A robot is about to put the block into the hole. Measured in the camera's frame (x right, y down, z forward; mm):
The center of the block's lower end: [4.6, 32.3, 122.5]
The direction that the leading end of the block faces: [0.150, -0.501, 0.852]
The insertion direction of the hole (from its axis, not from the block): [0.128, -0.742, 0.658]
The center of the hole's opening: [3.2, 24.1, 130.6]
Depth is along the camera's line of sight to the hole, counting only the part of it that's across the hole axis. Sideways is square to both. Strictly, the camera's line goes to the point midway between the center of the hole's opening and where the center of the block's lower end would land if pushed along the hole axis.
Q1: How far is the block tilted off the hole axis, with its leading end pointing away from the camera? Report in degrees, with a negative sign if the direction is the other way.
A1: +18
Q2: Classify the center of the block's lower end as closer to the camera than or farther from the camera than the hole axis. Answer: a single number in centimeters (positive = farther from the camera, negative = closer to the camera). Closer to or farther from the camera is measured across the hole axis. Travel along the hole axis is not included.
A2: -0.07
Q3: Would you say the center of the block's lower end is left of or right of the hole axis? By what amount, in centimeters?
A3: right, 0.29 cm
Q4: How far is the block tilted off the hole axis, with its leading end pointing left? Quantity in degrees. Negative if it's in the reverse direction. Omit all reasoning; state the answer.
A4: -2
